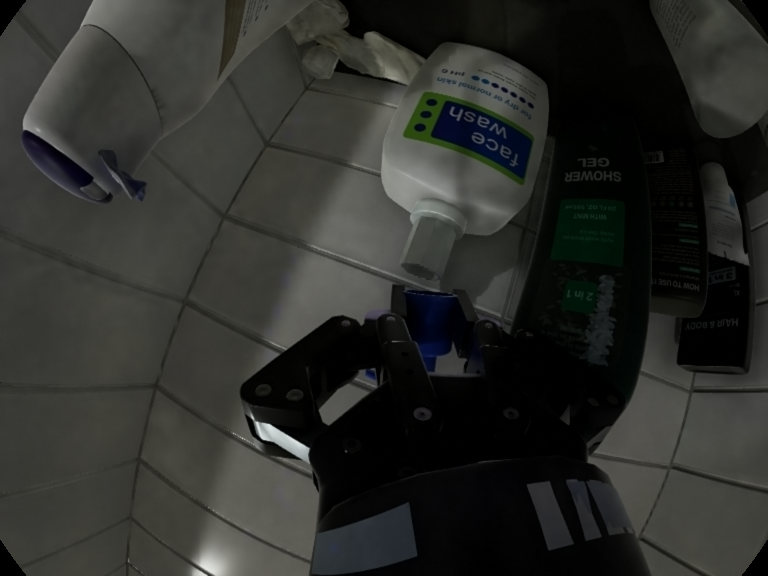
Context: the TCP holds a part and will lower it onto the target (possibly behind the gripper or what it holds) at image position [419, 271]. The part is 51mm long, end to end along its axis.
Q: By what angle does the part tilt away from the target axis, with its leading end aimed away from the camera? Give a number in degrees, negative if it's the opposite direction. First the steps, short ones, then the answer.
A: If it were straight, the part would be seen about 76° from end-on
It's seen about 94° from end-on
Its tail end leans 94 - 76 = 18° away from the camera, so its leading end points toward the camera
Answer: -18
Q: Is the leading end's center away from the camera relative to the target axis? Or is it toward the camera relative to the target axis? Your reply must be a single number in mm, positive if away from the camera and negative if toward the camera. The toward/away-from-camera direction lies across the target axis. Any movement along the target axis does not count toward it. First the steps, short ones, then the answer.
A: Leading end at (430, 292), target at (419, 271)
Gap along the axis ≈ 9.8 mm
Pushed straight on, it lands at (435, 276)
Its miss has a component of 1.3 px toward the camera
Scale that way ≈ 0.52 px/mm
Offset = 1.3 / 0.52 = 2.5 mm
Answer: -2.5
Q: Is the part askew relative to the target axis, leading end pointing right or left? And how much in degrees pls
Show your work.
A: Leading end at (430, 292)
30 mm back along its center line: (424, 347)
If it were straight, that would be at (410, 346)
The difference has a component of 14.9 px right
At about 1.87 px/mm, that's 14.9 / 1.87 = 8.0 mm
Its tail end leans asin(8.0 / 30) = 15° that way, so its leading end points left
Answer: Left, 15°
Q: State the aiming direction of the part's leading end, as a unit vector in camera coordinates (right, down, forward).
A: [0.07, -0.99, -0.07]
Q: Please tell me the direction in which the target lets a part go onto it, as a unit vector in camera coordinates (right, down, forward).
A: [0.36, -0.91, 0.20]
